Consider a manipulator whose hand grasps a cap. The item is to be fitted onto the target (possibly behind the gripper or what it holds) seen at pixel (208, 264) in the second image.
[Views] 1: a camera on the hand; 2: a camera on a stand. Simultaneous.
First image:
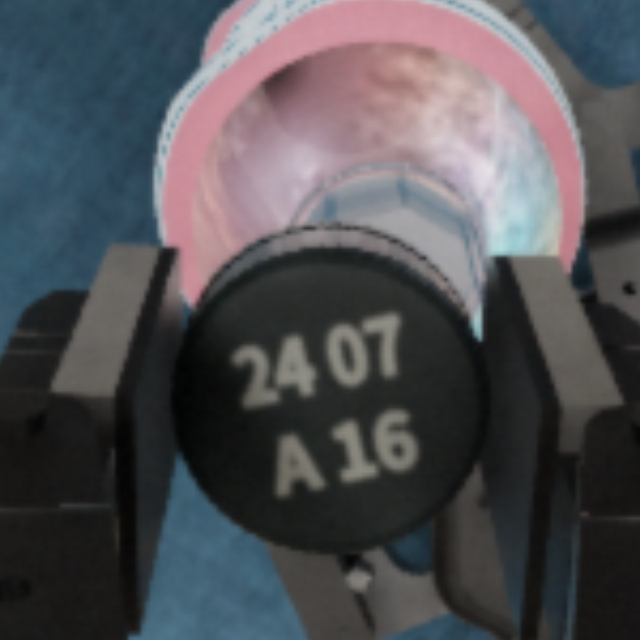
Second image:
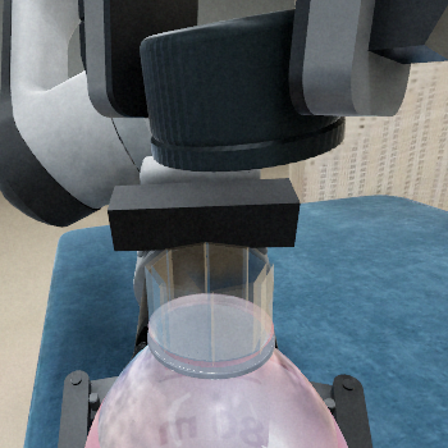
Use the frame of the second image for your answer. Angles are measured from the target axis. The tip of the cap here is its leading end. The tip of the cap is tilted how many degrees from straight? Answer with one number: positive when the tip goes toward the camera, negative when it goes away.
-6°
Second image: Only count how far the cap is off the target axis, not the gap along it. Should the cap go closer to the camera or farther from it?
Farther
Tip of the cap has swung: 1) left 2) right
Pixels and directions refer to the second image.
2
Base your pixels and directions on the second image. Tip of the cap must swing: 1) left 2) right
1
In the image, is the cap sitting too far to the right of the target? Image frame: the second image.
Yes
